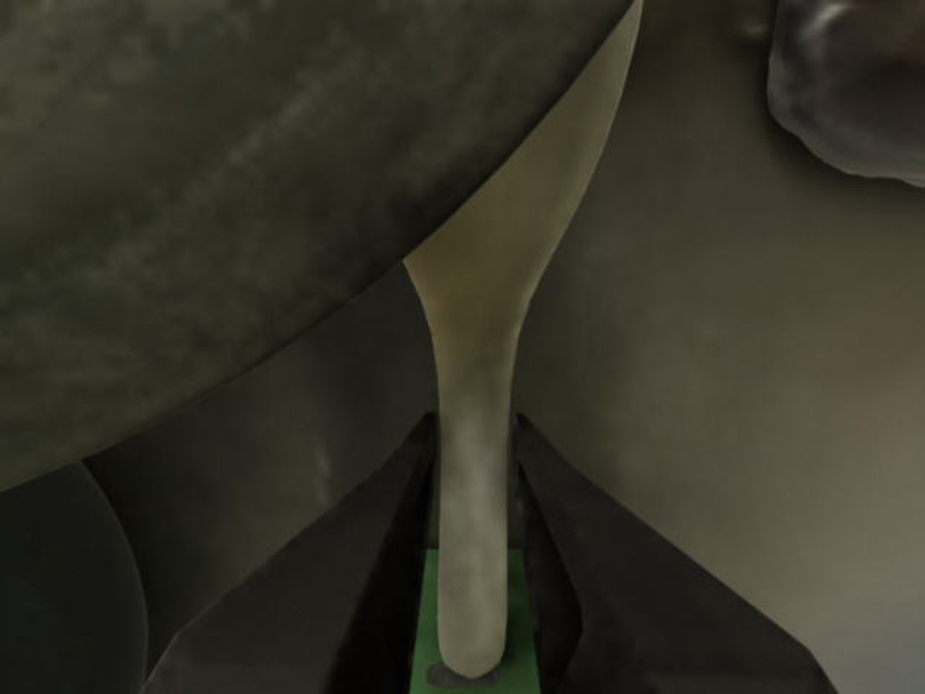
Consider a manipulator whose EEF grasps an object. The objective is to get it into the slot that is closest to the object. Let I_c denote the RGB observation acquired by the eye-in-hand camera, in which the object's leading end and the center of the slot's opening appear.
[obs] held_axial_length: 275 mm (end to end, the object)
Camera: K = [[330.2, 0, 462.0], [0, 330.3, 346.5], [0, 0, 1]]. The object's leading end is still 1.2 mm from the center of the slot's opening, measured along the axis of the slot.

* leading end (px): (471, 666)
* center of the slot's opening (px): (462, 673)
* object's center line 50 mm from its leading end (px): (473, 564)
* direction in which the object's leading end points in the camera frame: [0.00, 0.97, 0.24]
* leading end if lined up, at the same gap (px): (462, 671)
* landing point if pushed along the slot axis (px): (471, 668)
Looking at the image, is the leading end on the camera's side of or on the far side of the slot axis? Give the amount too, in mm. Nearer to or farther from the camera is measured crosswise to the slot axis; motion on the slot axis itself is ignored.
far side, 2 mm
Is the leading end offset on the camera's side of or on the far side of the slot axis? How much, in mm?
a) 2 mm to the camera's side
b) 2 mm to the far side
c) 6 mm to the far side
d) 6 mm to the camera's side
b
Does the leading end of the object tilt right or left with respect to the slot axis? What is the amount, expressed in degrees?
right, 0.3°
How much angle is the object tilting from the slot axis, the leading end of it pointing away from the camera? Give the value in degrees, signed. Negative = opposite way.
5.8
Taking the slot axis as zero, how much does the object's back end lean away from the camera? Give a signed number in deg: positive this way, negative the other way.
-5.8
